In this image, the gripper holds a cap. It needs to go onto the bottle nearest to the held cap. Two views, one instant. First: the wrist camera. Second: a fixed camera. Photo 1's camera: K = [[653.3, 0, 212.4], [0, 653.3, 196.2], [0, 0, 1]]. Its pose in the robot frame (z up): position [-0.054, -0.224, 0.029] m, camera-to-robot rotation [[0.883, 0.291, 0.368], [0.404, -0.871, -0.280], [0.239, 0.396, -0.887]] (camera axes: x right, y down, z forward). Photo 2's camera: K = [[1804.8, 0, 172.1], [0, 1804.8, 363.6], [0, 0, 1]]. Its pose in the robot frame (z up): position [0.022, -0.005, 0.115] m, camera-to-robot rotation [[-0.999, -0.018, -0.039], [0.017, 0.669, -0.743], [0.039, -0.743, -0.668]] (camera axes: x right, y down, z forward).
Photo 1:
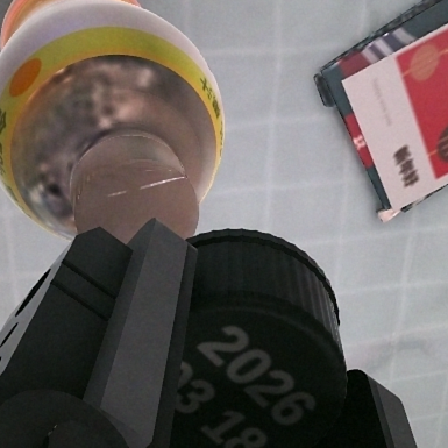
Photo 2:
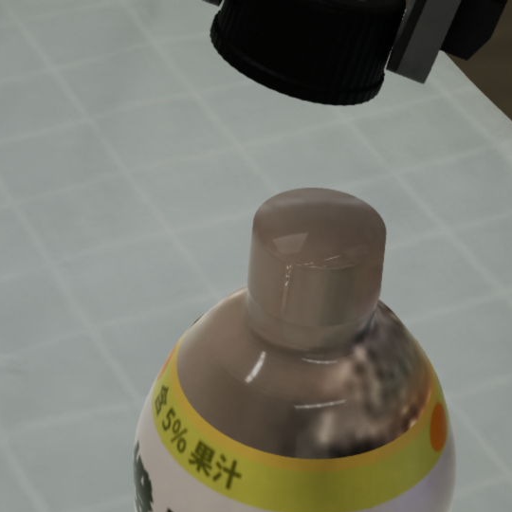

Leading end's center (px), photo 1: (235,318)
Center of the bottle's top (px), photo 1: (138,217)
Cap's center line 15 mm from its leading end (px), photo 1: (234,384)
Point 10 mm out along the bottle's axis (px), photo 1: (146,240)
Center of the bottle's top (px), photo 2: (319,227)
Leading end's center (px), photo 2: (295,59)
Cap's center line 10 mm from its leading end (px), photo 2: (314,7)
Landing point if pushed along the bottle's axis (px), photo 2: (277,240)
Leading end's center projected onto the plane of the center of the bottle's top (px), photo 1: (183,210)
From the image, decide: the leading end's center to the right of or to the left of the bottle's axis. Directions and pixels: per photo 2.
Left
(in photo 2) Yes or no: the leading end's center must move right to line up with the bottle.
Yes
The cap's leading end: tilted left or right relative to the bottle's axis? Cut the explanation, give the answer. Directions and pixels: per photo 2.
Left
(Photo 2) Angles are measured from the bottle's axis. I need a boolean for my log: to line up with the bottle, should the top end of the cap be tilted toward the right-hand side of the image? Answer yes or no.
no
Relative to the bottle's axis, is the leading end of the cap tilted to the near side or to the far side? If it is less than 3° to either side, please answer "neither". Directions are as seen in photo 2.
Near side
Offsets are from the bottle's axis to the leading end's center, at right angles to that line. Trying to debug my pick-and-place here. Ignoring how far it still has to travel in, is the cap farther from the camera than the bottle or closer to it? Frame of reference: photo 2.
Closer
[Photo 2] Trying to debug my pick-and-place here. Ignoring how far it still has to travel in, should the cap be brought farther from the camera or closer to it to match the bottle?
Farther
